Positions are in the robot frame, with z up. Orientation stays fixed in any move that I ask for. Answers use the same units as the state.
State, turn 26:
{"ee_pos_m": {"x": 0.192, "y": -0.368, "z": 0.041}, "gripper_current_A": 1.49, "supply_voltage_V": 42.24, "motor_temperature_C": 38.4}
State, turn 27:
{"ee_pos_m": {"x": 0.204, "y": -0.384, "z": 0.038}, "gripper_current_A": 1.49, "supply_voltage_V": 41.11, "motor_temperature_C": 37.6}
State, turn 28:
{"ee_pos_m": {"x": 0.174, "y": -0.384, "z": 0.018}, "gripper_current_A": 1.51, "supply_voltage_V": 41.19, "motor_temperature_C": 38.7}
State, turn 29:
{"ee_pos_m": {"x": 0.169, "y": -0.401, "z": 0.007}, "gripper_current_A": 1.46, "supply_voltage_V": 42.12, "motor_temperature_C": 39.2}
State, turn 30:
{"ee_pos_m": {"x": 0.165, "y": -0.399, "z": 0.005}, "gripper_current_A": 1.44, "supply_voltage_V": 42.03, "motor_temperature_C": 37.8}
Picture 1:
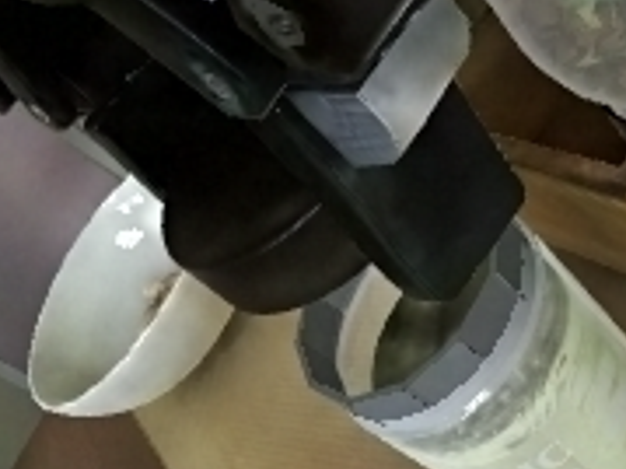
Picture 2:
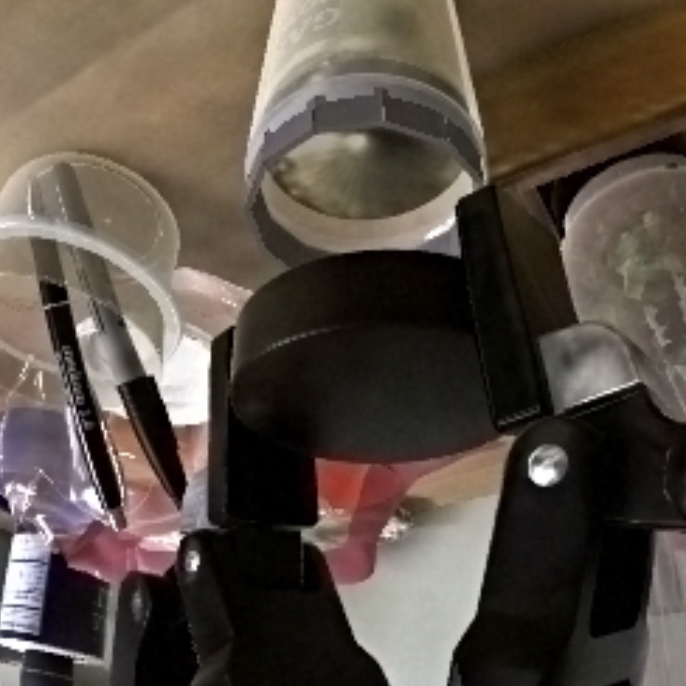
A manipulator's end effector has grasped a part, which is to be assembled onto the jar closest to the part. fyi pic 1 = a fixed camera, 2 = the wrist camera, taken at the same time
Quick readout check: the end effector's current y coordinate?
-0.399
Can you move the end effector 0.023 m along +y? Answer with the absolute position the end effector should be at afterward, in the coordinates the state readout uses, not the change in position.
{"x": 0.165, "y": -0.376, "z": 0.005}
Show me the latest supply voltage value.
42.03 V
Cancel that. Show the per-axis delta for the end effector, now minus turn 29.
{"x": -0.004, "y": 0.002, "z": -0.002}
